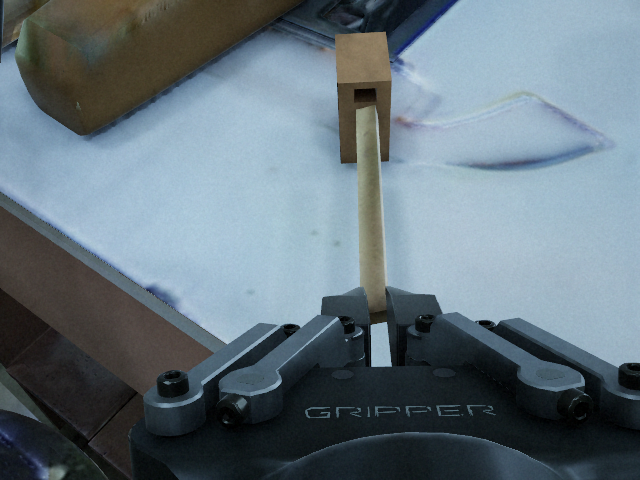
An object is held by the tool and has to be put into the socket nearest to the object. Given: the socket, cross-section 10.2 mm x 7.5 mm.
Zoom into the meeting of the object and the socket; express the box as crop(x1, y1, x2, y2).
crop(320, 70, 420, 170)
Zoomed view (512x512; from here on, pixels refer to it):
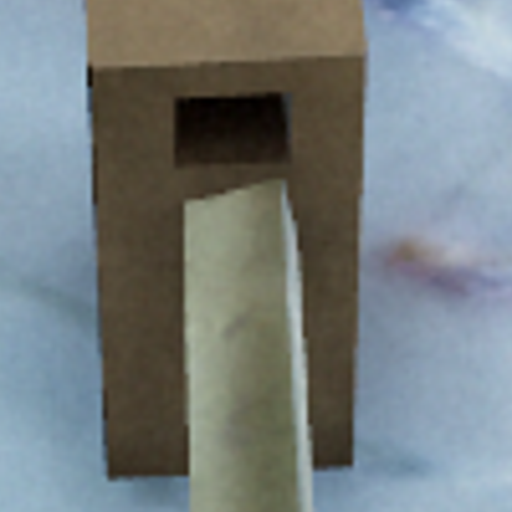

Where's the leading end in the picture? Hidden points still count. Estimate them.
(240, 218)

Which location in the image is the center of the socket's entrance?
(233, 130)

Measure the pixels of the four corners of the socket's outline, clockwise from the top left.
(173, 98), (293, 92), (292, 161), (174, 167)

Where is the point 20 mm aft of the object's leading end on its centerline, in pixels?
(247, 365)

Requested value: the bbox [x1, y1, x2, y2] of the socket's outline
[173, 92, 293, 167]

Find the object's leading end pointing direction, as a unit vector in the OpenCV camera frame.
[0.02, -0.72, 0.69]

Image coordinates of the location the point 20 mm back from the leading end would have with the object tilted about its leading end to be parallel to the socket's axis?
(254, 382)

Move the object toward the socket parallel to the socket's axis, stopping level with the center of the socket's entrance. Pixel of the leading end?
(234, 151)

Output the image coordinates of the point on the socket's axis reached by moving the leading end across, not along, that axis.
(239, 197)

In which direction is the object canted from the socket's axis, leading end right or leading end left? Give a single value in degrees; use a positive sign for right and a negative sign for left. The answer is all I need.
1

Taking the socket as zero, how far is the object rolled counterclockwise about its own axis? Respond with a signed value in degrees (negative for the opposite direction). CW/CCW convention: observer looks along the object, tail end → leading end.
15

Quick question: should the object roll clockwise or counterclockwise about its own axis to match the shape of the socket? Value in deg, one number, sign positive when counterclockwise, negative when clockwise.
-15

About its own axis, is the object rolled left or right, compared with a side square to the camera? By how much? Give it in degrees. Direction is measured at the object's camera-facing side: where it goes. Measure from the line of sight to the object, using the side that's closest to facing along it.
13 degrees left

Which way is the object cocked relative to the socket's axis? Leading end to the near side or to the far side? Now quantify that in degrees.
5 degrees to the far side

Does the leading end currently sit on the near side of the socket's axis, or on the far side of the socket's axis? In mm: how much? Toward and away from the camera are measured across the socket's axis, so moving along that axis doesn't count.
2 mm to the far side

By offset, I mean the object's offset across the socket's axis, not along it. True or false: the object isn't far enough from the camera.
False
